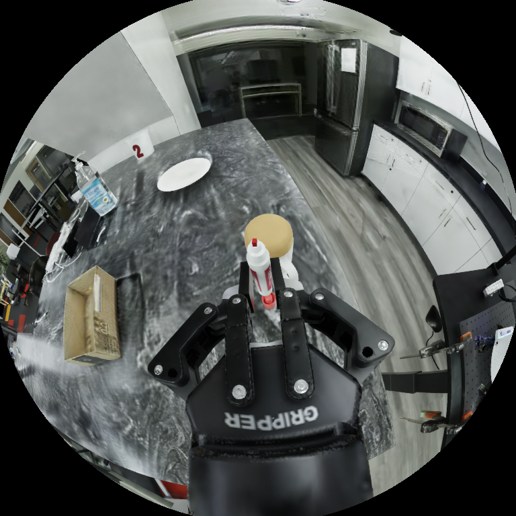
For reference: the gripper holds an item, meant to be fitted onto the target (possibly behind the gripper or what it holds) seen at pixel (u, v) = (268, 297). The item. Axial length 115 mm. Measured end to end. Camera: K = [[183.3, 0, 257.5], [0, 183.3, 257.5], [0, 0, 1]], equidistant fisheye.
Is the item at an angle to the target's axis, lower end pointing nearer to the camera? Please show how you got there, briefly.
Lower end at (265, 289)
50 mm back along its center line: (262, 275)
If it were straight, that would be at (261, 269)
The difference has a component of 5.3 px nearer to the camera
At about 0.94 px/mm, that's 5.3 / 0.94 = 5.6 mm
Its back end leans asin(5.6 / 50) = 6° that way, so its lower end points further from the camera
Final answer: No
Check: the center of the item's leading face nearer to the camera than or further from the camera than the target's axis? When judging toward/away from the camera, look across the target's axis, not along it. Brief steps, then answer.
Lower end at (265, 289), target at (268, 297)
Gap along the axis ≈ 22.1 mm
Pushed straight on, it lands at (266, 295)
Its miss has a component of 2.0 px further from the camera
Scale that way ≈ 0.72 px/mm
Offset = 2.0 / 0.72 = 2.8 mm
Final answer: Further
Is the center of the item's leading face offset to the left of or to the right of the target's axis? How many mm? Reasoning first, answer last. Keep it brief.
Lower end at (265, 289), target at (268, 297)
Gap along the axis ≈ 22.1 mm
Pushed straight on, it lands at (266, 295)
Its miss has a component of 1.7 px to the left
Scale that way ≈ 0.77 px/mm
Offset = 1.7 / 0.77 = 2.2 mm
Final answer: Left, 2.2 mm
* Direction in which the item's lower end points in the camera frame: [0.09, 0.42, 0.90]
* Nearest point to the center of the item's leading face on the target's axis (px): (267, 291)
